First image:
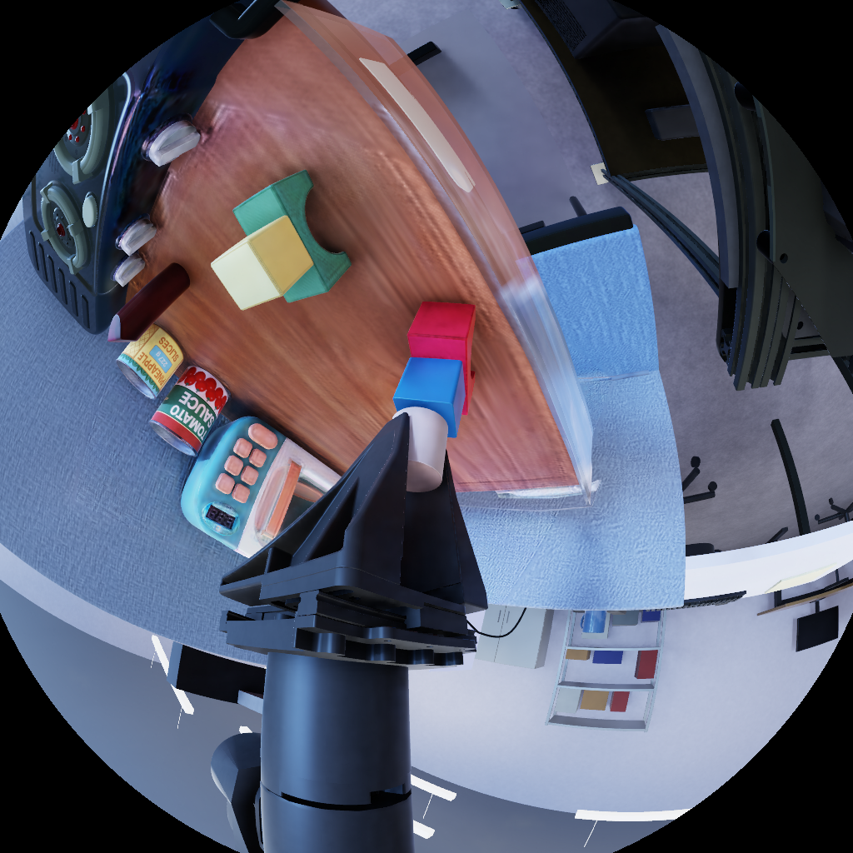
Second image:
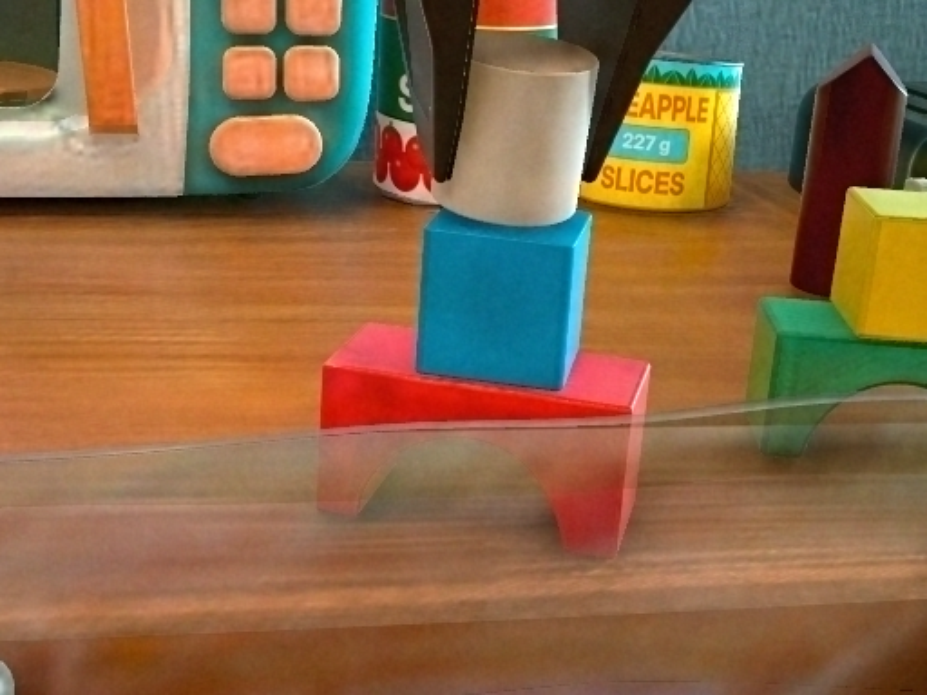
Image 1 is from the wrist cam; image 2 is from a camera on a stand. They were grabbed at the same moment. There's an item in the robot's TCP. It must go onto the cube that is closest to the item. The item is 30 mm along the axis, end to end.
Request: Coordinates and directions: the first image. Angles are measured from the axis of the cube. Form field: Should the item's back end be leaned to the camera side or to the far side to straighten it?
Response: The back end should be leaned 6.1° to the far side.
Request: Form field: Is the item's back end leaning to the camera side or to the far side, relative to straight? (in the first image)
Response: The back end leans 6.1° to the camera side.
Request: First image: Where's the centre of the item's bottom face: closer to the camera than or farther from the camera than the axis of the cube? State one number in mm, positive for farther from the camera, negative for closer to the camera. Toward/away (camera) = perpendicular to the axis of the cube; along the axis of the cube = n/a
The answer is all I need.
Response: +2.9
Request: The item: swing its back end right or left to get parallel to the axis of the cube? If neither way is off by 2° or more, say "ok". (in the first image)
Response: Left
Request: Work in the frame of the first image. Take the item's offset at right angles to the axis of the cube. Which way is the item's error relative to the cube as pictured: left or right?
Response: Left
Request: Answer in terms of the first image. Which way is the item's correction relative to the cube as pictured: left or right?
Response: Right
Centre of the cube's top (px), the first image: [426, 419]
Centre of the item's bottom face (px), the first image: [419, 426]
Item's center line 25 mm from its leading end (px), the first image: [411, 468]
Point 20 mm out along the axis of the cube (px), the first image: [415, 453]
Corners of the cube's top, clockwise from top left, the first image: [391, 397], [453, 403], [457, 438], [403, 432]
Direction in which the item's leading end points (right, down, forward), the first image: [0.14, -0.77, 0.63]
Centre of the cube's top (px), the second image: [510, 219]
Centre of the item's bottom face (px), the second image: [503, 200]
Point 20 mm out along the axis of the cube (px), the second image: [518, 117]
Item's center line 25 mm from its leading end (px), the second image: [520, 76]
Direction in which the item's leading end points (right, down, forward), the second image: [-0.12, 0.90, 0.43]
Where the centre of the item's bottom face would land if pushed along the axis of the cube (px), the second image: [501, 215]
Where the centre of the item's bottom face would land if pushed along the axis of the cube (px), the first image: [421, 421]
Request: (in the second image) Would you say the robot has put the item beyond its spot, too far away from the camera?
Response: Yes
